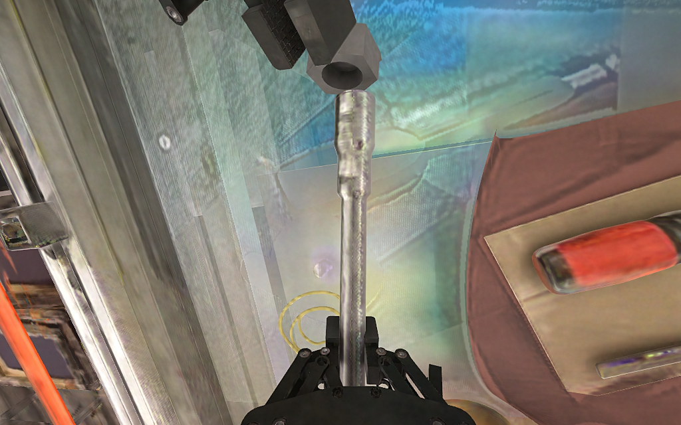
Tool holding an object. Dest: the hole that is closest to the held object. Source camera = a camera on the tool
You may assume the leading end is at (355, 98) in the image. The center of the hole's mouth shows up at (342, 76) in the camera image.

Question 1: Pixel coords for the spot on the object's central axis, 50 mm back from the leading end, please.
(354, 182)

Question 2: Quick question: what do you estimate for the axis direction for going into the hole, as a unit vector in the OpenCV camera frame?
[0.09, -0.98, 0.19]

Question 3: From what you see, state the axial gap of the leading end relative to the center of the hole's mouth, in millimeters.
15.6 mm

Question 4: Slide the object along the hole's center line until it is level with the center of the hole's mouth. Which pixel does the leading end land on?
(356, 75)

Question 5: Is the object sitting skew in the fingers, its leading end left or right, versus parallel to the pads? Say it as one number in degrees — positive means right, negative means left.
0

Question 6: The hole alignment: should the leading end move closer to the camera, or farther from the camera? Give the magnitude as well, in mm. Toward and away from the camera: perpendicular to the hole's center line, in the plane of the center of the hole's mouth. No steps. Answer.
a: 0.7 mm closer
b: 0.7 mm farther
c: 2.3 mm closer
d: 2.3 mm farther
d

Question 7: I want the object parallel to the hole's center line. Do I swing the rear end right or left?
left

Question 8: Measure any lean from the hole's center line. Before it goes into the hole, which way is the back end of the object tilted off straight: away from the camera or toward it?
The back end is tilted 8° away from the camera.
